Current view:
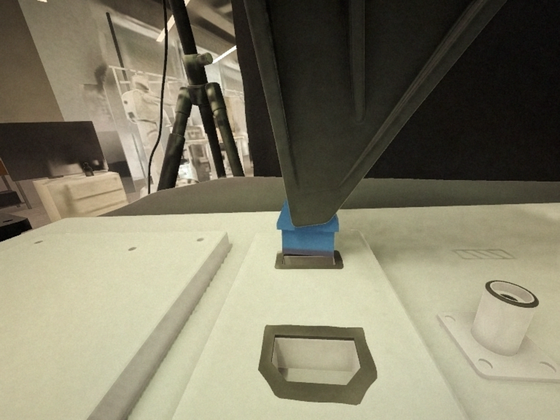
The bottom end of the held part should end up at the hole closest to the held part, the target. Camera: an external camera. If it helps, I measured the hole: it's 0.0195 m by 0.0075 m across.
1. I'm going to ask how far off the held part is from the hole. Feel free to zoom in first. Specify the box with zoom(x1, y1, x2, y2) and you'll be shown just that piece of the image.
zoom(260, 180, 360, 280)
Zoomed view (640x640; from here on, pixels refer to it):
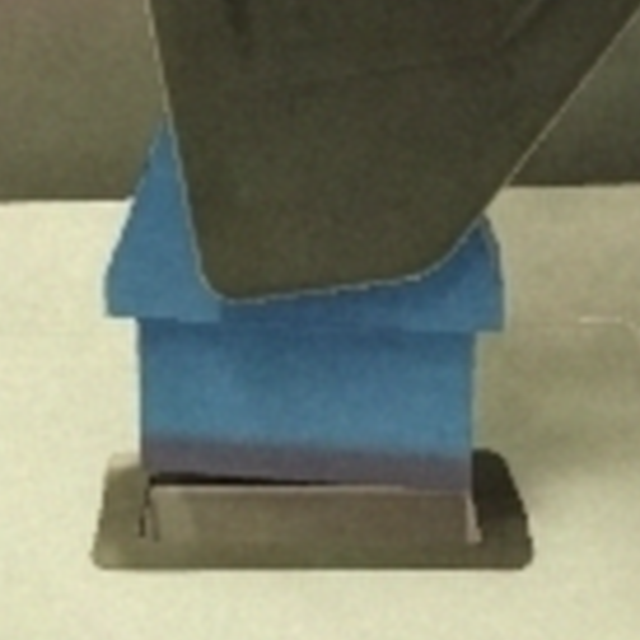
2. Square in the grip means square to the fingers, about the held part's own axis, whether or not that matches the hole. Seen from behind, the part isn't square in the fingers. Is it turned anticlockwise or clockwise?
clockwise
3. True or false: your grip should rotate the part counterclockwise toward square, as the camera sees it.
True
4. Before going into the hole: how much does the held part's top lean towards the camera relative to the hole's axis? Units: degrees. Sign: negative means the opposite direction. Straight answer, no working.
-9
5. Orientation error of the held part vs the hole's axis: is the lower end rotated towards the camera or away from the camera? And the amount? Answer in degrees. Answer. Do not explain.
9 deg towards
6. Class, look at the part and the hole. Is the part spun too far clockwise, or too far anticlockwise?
clockwise
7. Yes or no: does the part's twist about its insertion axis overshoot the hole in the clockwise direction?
Yes
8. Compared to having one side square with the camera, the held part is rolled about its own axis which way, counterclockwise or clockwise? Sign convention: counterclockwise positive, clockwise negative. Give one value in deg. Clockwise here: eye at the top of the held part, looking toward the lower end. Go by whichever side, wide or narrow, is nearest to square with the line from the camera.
-7
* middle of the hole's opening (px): x=307, y=506
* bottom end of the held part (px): x=307, y=458
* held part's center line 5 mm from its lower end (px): x=307, y=376
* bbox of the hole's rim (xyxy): [137, 470, 486, 543]
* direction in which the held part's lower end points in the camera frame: [0.03, 0.98, 0.20]
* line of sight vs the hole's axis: 57 deg
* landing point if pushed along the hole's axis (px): x=309, y=505
